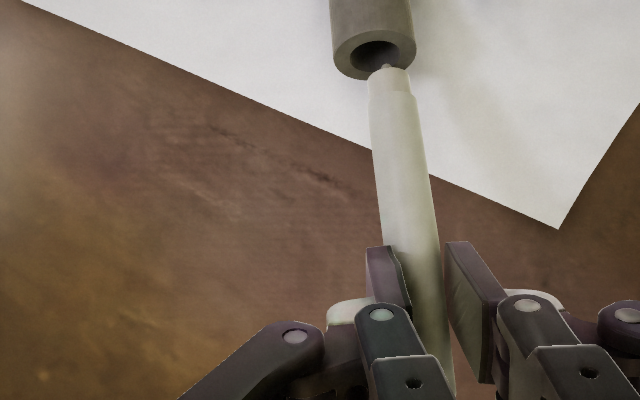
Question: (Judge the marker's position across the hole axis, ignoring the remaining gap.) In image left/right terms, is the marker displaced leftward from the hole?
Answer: No
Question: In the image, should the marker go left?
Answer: Yes
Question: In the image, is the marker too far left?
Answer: No
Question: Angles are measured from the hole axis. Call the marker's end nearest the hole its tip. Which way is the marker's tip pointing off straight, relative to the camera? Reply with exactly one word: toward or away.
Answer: away
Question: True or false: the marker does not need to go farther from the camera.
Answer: True
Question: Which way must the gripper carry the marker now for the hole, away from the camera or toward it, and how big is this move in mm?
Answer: Toward the camera, 3 mm.
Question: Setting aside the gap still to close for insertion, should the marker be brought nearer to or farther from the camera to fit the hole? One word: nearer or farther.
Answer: nearer
